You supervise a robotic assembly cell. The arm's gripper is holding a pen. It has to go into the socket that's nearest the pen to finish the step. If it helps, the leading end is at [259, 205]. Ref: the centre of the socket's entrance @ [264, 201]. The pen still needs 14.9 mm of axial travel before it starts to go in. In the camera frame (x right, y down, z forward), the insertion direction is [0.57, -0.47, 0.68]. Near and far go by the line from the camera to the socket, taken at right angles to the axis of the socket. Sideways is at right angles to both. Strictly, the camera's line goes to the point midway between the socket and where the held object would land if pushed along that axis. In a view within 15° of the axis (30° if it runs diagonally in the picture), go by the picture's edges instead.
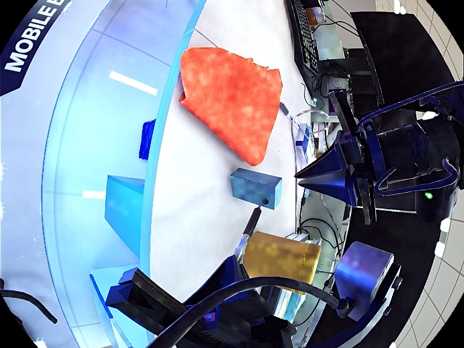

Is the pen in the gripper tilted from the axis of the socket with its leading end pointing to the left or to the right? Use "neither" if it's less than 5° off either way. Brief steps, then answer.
Leading end at [259, 205]
50 mm back along its center line: [247, 234]
If it were straight, that would be at [238, 231]
The difference has a component of 8.6 px to the right
At about 0.92 px/mm, that's 8.6 / 0.92 = 9.3 mm
Its tail end leans asin(9.3 / 50) = 11° that way, so its leading end points to the left
So: left

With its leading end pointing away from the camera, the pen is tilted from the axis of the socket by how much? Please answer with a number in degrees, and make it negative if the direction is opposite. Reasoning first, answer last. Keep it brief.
If it were straight, the pen would be seen about 48° from end-on
It's seen about 43° from end-on
Its tail end leans 48 - 43 = 5° nearer to the camera, so its leading end points further from the camera
So: 5
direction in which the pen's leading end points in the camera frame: [0.38, -0.50, 0.78]
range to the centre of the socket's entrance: 24.0 cm
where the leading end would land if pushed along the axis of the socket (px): [265, 198]
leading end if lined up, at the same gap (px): [259, 207]
